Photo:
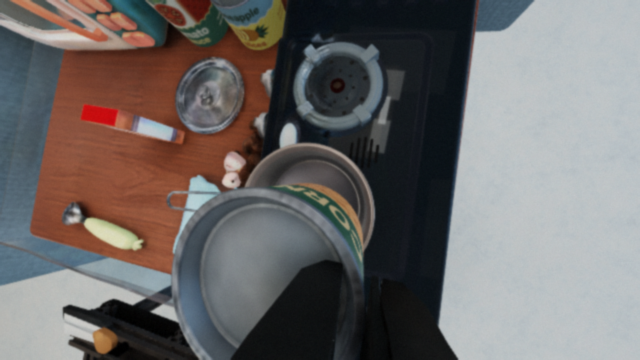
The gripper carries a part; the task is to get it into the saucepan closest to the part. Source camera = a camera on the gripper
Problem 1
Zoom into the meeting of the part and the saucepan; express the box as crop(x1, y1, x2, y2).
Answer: crop(90, 20, 430, 360)
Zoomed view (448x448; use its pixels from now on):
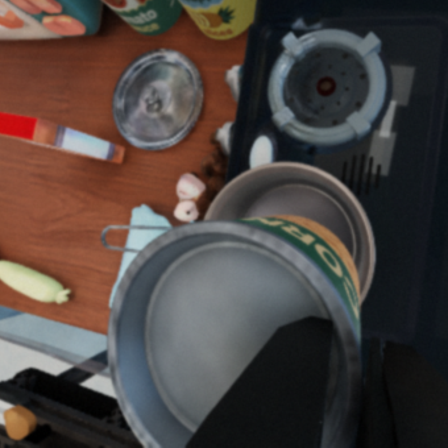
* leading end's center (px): [285, 286]
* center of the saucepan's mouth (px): [281, 252]
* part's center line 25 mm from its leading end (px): [265, 309]
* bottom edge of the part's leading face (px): [286, 357]
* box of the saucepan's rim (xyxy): [204, 169, 367, 340]
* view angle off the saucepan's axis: 17°
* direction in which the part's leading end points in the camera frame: [0.22, -0.03, 0.98]
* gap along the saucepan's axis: 17.7 mm
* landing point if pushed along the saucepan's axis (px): [293, 277]
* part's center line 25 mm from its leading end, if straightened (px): [268, 304]
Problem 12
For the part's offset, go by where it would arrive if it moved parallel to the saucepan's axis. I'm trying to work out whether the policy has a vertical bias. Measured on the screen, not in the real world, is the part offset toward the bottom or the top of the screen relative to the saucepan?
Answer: Bottom
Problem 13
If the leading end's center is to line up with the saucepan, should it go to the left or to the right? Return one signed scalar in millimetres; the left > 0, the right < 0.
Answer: +6.9
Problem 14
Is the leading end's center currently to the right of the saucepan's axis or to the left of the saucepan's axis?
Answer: right
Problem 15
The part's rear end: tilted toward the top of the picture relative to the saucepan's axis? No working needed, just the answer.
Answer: no
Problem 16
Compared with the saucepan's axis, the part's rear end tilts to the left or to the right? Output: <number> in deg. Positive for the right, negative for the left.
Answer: -3
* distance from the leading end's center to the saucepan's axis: 14.8 mm
